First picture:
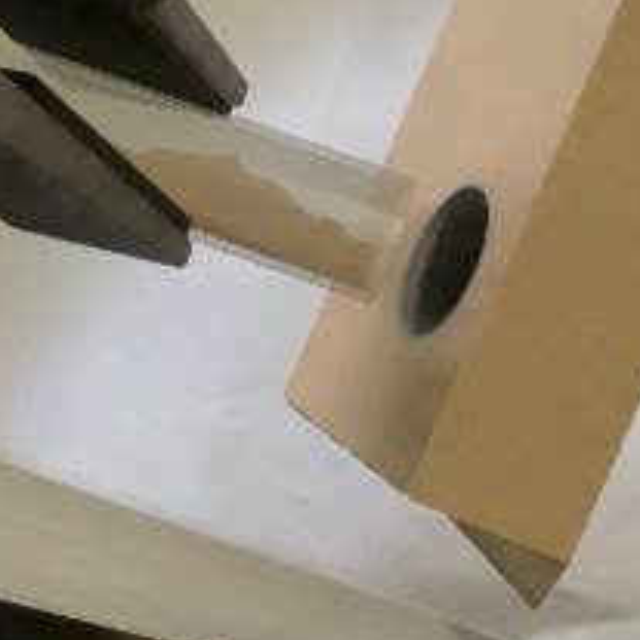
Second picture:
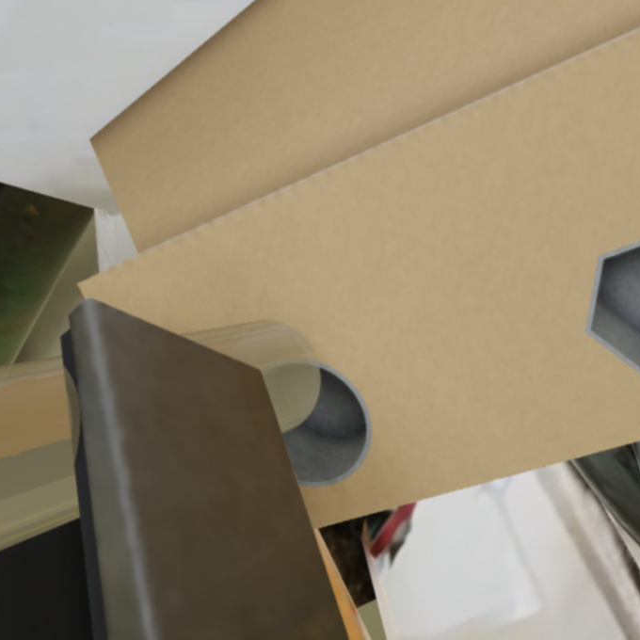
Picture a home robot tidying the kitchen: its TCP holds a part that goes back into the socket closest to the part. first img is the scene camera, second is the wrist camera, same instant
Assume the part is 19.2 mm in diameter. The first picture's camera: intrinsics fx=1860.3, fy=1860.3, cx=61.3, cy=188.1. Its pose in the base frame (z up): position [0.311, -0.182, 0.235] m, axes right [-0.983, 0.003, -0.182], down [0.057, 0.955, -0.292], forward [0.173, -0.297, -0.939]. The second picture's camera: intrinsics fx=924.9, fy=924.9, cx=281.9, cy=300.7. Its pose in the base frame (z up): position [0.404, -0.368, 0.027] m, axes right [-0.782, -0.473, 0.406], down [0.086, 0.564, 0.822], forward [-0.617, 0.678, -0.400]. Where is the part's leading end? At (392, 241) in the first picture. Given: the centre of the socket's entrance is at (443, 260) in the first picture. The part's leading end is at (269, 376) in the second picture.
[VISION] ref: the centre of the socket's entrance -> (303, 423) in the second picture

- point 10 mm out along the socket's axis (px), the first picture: (380, 233)
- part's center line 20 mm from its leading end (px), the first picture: (260, 194)
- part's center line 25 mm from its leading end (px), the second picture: (187, 400)
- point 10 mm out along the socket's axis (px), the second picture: (285, 448)
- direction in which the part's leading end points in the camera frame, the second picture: [0.47, -0.07, 0.88]
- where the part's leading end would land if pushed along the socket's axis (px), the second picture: (277, 368)
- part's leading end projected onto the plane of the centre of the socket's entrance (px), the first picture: (415, 250)
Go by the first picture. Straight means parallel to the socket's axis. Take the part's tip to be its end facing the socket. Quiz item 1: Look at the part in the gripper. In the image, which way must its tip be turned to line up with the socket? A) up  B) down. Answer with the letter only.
B
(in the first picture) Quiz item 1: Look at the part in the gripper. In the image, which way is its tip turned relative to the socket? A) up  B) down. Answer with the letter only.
A
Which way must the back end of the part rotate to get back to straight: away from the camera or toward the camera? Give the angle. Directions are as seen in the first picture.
Toward the camera, 14°
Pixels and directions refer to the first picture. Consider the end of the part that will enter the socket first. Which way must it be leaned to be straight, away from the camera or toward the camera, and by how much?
Away from the camera, 14°
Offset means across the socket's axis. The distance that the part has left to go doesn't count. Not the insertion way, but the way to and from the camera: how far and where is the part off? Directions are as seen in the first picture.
10.8 mm too far from the camera
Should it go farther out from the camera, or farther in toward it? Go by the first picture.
Farther in toward the camera, 10.8 mm.
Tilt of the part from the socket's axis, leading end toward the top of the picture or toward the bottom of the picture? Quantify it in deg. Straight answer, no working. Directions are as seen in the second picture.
11 degrees down
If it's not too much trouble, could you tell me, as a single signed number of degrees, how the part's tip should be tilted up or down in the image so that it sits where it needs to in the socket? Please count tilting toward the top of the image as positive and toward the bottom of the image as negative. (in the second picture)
+11°
